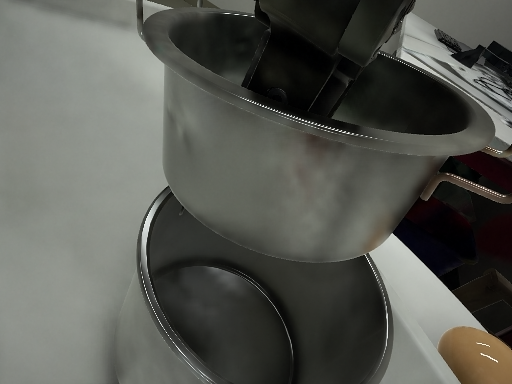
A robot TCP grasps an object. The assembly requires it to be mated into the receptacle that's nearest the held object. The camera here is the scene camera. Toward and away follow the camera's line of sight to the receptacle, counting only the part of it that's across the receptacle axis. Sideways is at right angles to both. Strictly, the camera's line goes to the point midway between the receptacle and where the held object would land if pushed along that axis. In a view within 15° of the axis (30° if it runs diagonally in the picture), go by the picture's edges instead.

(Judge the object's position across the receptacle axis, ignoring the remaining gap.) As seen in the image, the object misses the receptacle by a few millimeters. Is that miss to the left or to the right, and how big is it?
To the left, 17.1 mm

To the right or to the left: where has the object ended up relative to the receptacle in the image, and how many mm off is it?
To the left, 17.1 mm

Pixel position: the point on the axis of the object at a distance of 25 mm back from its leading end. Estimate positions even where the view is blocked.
(300, 119)

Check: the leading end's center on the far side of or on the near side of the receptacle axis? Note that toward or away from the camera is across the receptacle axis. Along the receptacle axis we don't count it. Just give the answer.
Far side

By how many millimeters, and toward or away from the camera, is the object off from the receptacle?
18.9 mm away from the camera.

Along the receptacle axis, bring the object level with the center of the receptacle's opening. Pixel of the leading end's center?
(261, 207)

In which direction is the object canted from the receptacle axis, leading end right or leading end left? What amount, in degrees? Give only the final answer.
Right, 13 deg

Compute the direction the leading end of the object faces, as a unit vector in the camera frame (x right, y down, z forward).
[-0.23, 0.78, 0.57]

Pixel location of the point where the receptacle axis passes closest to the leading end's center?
(300, 234)

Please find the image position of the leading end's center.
(279, 179)

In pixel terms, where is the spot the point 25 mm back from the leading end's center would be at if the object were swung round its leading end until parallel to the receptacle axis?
(314, 127)

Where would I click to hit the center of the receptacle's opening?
(278, 261)

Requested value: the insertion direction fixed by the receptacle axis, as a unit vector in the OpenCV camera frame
[-0.42, 0.67, 0.61]
